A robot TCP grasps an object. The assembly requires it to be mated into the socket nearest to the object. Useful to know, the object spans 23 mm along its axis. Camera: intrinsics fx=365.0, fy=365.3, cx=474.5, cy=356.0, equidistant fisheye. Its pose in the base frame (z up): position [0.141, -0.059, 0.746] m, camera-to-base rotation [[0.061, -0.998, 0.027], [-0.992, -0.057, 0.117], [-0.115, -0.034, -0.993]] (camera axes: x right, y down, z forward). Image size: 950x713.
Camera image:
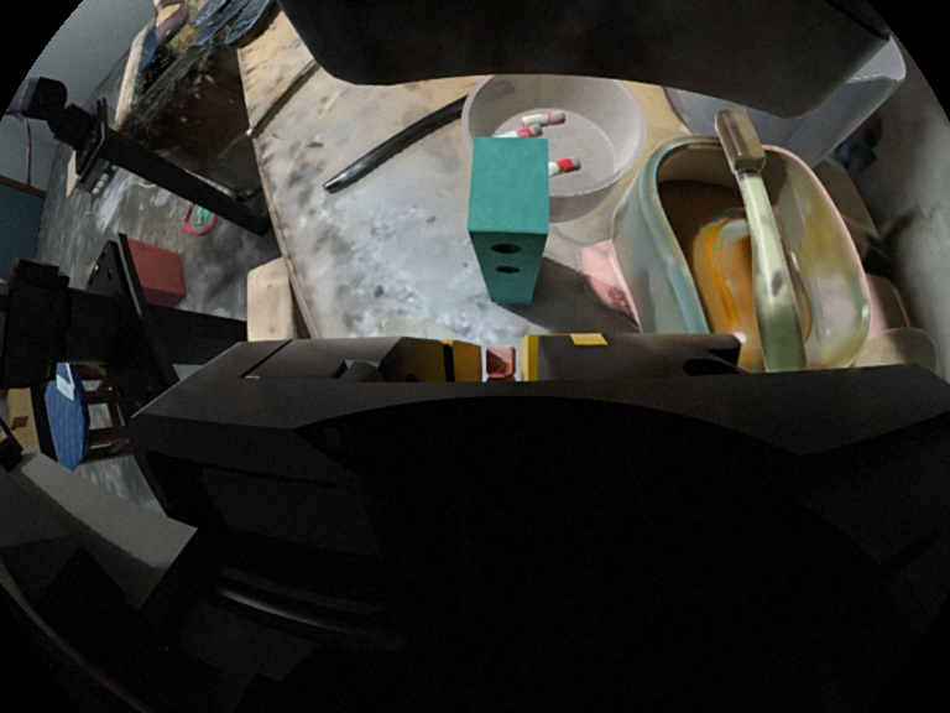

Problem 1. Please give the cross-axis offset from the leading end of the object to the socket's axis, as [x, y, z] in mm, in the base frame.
[0.0, 0.0, -2.0]
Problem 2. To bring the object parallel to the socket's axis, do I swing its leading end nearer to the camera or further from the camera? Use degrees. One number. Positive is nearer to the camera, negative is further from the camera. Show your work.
If it were straight, the object would be seen about 87° from end-on
It's seen about 93° from end-on
Its tail end leans 93 - 87 = 6° further from the camera, so its leading end points nearer to the camera
Answer: -6
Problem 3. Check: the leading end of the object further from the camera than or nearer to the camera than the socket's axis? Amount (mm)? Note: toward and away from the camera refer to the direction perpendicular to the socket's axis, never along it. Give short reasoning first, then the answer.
Leading end at (500, 346), socket at (506, 248)
Gap along the axis ≈ 28.5 mm
Pushed straight in, it lands at (505, 246)
Its miss has a component of 2.2 px nearer to the camera
Scale that way ≈ 1.11 px/mm
Offset = 2.2 / 1.11 = 2.0 mm
Answer: 2.0 mm nearer
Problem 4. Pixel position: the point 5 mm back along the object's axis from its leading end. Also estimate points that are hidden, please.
(501, 364)
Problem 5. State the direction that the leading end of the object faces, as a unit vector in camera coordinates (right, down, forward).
[-0.02, -1.00, -0.08]
